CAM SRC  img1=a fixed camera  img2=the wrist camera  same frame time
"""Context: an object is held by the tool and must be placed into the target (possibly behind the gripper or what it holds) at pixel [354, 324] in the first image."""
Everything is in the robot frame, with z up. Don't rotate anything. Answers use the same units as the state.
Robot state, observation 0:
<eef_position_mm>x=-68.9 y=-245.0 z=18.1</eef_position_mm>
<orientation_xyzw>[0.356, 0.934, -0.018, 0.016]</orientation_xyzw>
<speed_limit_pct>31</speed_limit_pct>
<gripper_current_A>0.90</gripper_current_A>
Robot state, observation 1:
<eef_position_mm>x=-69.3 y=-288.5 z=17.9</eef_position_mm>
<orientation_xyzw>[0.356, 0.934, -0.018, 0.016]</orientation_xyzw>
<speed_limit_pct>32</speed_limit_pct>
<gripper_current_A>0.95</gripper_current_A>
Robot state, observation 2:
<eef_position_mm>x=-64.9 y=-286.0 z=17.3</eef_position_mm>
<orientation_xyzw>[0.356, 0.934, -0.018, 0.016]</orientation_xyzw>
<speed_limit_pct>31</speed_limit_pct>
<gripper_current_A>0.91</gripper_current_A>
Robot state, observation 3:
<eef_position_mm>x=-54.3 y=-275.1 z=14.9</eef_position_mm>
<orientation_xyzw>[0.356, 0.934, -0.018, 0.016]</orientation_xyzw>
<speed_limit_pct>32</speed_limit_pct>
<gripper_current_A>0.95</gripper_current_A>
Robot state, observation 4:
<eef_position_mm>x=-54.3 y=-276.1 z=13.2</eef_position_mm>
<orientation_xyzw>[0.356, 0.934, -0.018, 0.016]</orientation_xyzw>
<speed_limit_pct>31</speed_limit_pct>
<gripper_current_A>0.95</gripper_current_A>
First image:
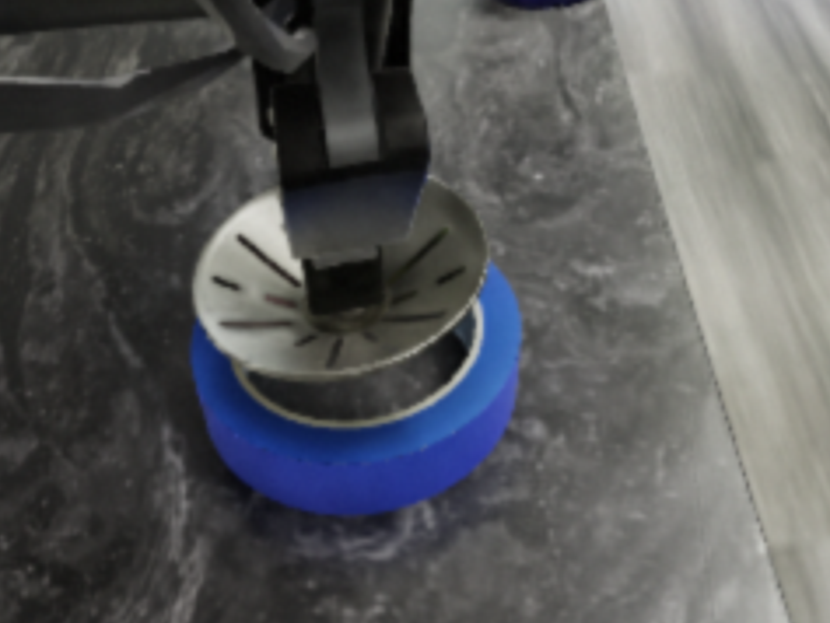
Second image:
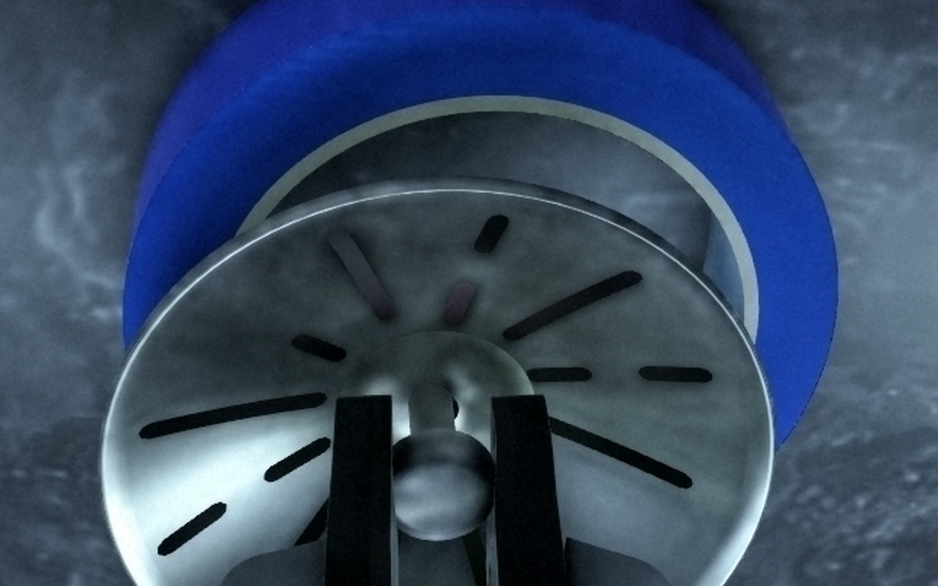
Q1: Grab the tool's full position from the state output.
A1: x=-54.3 y=-276.1 z=13.2

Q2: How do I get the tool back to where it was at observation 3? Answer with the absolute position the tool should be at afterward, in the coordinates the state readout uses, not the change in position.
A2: x=-54.3 y=-275.1 z=14.9

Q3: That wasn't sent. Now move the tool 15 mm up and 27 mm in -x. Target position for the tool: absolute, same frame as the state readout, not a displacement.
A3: x=-81.3 y=-276.1 z=28.2
